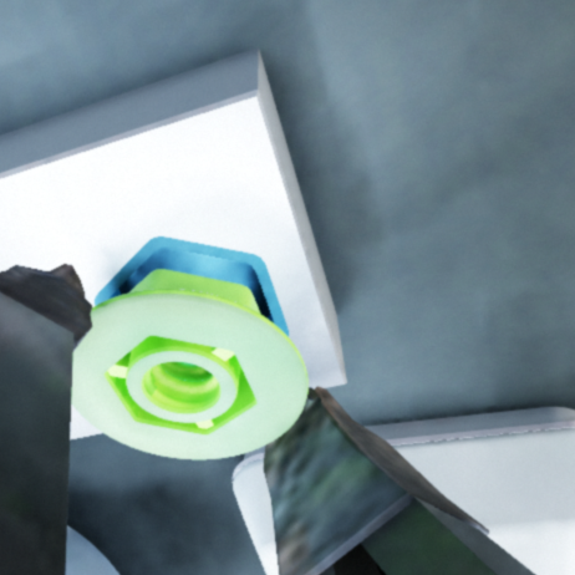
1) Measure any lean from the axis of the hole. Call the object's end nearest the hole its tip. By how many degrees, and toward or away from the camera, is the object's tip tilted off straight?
7 degrees, toward the camera.
